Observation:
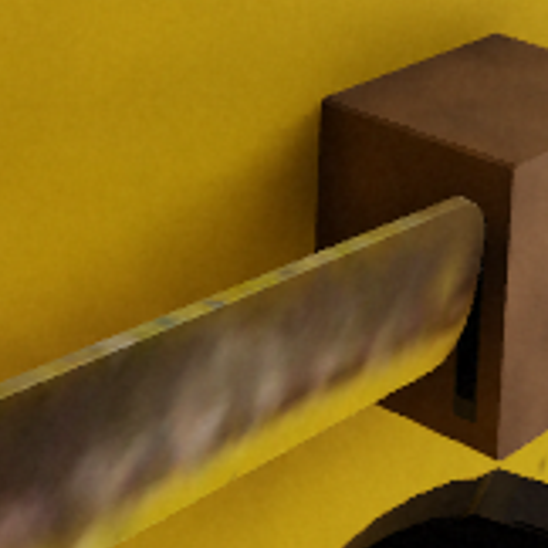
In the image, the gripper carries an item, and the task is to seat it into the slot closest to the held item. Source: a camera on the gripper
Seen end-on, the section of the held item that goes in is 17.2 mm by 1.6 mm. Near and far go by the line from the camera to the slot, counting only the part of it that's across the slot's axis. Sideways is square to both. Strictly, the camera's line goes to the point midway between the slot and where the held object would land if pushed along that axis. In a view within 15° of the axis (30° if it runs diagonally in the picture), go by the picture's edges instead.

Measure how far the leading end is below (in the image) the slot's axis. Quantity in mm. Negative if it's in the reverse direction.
-3.9
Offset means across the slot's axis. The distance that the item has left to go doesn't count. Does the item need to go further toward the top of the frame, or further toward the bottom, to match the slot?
Further toward the bottom
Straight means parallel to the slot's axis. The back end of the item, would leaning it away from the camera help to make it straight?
Yes
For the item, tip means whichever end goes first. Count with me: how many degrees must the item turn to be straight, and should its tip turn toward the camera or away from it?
12 degrees, toward the camera.
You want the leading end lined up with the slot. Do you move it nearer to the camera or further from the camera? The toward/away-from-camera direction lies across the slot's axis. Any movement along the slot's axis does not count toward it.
Further
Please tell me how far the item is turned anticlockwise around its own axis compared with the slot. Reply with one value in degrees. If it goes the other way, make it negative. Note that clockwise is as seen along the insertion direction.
-4
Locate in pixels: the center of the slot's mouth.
(469, 316)
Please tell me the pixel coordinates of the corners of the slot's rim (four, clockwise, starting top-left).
(464, 229), (483, 236), (474, 403), (455, 394)
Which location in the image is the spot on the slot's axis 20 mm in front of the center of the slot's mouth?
(338, 389)
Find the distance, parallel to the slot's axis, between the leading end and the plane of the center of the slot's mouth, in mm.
1.1 mm
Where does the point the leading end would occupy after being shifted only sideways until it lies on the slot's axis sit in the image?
(462, 320)
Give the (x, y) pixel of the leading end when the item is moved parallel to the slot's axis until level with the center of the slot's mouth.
(479, 265)
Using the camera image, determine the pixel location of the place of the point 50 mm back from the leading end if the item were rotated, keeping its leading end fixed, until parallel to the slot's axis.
(92, 467)
